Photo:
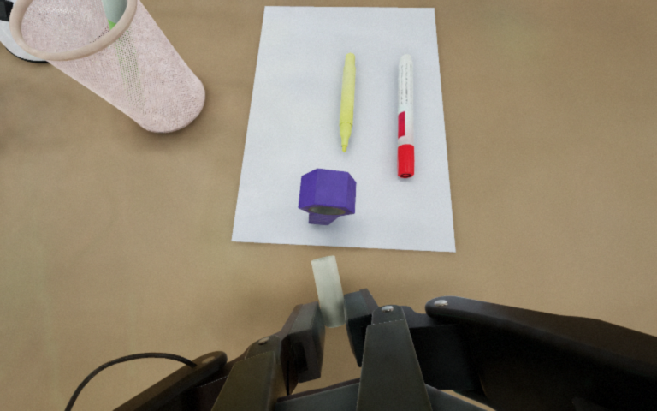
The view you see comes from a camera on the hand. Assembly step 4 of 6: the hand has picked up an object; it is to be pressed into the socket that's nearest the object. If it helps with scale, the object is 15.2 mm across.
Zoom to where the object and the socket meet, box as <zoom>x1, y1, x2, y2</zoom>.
<zoom>230, 150, 420, 340</zoom>
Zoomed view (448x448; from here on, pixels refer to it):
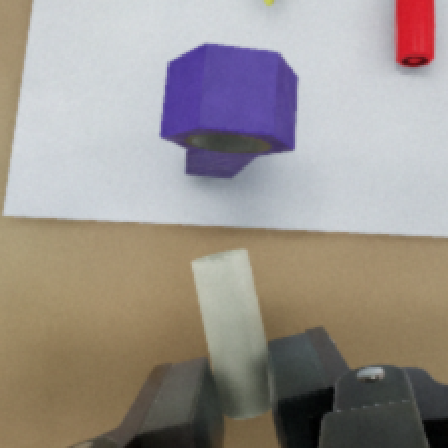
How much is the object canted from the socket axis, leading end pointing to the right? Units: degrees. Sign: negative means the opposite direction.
-17
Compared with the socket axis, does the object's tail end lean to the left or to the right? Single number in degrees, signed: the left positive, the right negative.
-17
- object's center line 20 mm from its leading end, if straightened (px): (212, 335)
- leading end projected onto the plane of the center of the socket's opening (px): (227, 143)
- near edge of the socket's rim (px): (228, 136)
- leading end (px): (219, 256)
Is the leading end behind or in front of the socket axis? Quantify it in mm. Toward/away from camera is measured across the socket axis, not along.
Hard to tell from this view: probably between 5.0 mm in front and 7.0 mm behind. A closer look or another angle would help.
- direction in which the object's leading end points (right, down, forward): [-0.21, -0.97, 0.12]
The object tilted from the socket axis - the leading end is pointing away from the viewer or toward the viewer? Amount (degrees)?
6° toward
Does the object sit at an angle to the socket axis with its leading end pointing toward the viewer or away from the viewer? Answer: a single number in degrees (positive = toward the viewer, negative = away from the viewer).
6
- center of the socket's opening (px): (228, 144)
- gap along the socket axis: 30.8 mm
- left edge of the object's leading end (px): (190, 262)
